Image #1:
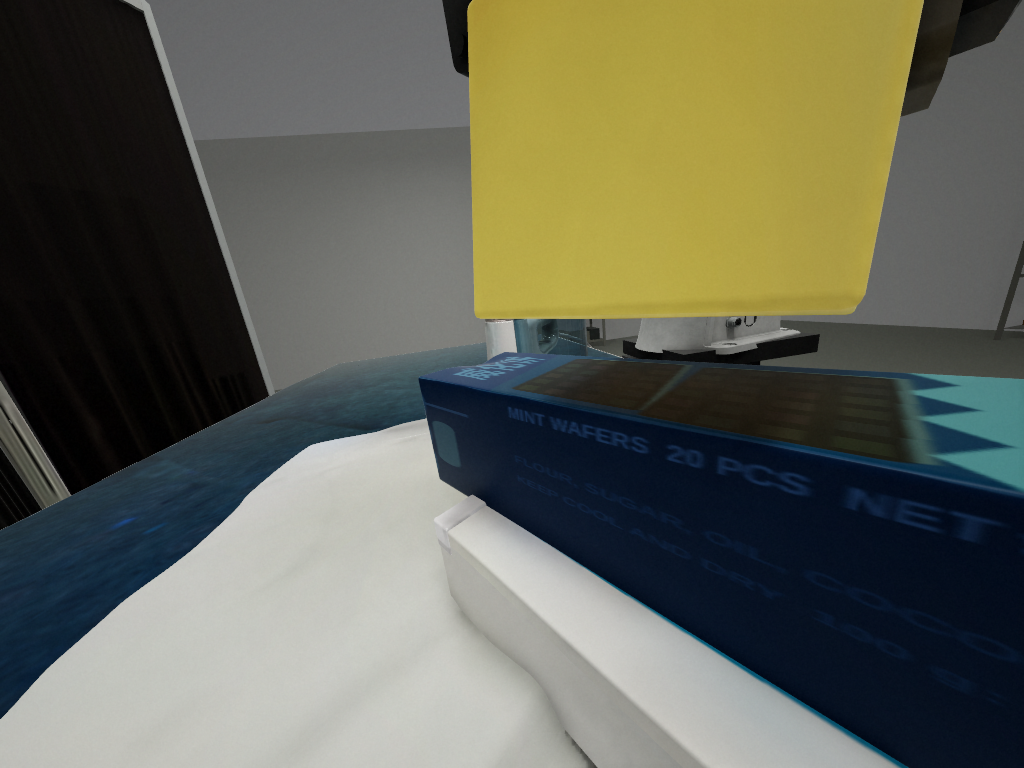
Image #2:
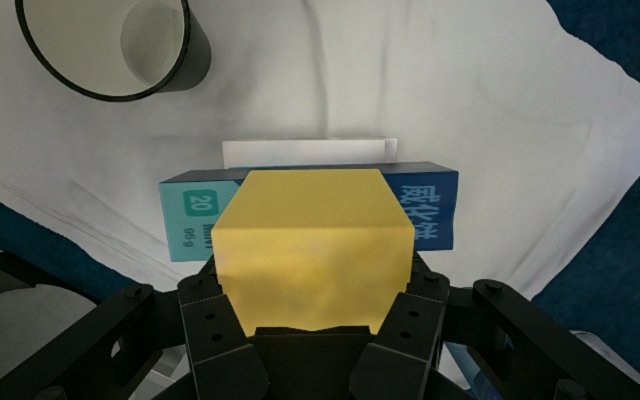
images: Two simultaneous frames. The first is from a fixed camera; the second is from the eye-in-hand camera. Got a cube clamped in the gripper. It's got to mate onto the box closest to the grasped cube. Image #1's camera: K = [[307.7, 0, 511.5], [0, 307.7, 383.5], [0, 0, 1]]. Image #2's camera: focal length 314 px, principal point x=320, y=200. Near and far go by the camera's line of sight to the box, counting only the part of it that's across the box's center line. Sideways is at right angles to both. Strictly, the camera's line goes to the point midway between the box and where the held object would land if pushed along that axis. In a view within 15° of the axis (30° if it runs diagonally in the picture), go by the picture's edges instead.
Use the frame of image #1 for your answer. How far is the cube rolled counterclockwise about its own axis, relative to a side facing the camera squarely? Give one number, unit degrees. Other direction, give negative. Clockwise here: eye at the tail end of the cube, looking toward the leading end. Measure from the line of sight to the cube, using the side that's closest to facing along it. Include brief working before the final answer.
Across its leading end, its midline runs from x=555, y=319 to x=856, y=312
Square to the camera, that would run from x=535, y=319 to x=838, y=314
So it's rolled about 22° clockwise
Answer: -22
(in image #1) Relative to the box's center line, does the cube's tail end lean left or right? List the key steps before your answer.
Leading end at x=659, y=317
50 mm back along its center line: x=676, y=98
If it were straight, that would be at x=661, y=88
The difference has a component of 16.6 px right
At about 5.26 px/mm, that's 16.6 / 5.26 = 3.2 mm
Its tail end leans asin(3.2 / 50) = 4° that way, so its leading end points left
Answer: Right
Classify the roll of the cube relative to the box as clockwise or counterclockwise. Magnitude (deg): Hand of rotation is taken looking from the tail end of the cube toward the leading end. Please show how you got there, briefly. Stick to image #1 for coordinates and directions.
Across its leading end, its midline runs from x=555, y=319 to x=856, y=312
Matched to the box, that would run from x=554, y=319 to x=856, y=312
So it's rolled about 1° clockwise
Answer: Clockwise, 1°
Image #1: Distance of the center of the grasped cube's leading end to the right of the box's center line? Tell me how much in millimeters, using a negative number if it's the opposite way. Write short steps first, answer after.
Leading end at x=659, y=317, box at x=668, y=382
Gap along the axis ≈ 17.9 mm
Pushed straight on, it lands at x=659, y=382
Its miss has a component of 8.7 px left
Scale that way ≈ 4.01 px/mm
Offset = 8.7 / 4.01 = 2.2 mm
Answer: -2.2
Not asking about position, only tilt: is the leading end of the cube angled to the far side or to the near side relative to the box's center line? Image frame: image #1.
Near side
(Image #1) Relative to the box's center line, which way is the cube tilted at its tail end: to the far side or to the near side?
Far side
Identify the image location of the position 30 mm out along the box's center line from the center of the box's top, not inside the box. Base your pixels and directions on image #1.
x=669, y=267
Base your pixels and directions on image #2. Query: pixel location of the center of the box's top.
x=311, y=218
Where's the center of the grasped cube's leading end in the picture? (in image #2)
x=315, y=226
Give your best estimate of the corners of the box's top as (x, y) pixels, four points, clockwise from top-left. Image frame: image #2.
x=156, y=182, x=460, y=171, x=454, y=251, x=170, y=263
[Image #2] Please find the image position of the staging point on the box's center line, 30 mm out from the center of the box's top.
x=311, y=234
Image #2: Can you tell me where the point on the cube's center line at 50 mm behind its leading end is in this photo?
x=314, y=278
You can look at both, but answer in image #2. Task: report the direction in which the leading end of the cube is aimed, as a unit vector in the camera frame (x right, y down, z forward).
[-0.01, -0.37, 0.93]
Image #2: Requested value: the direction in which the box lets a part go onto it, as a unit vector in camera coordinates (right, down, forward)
[-0.03, -0.25, 0.97]
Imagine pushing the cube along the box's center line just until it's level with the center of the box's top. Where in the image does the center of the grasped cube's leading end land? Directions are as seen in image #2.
x=314, y=217
